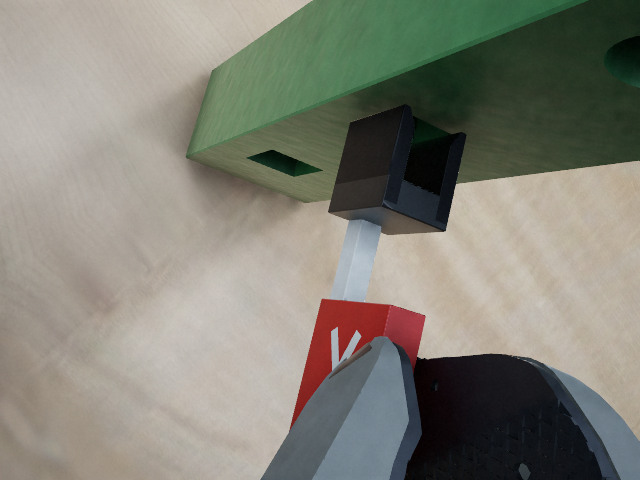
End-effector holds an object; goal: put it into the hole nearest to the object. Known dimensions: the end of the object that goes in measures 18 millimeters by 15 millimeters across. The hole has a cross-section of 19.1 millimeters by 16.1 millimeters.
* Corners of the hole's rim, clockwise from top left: (348, 125), (400, 109), (464, 140), (408, 152)
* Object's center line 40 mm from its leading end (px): (359, 332)
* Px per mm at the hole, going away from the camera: 1.6
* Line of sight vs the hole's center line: 71°
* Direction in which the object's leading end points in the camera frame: [0.24, -0.96, 0.17]
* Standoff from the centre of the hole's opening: 2.0 mm
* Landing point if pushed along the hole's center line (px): (409, 117)
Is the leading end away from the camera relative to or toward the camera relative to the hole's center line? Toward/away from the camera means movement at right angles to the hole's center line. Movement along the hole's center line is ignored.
Toward
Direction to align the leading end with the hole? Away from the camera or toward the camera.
Away
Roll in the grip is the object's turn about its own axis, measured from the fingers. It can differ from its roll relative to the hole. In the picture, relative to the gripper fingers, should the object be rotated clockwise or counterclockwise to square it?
It should be rotated counterclockwise.
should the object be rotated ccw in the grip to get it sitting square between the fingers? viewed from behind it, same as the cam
yes
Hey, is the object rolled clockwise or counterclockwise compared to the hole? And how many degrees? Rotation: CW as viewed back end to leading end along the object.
Clockwise, 2°
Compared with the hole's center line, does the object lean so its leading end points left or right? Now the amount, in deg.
Left, 1°
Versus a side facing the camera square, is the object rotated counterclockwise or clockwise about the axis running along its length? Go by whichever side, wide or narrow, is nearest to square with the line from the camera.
Clockwise
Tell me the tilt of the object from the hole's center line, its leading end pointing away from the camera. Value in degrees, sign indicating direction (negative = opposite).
1
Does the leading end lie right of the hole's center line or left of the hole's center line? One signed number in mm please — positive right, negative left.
0.1
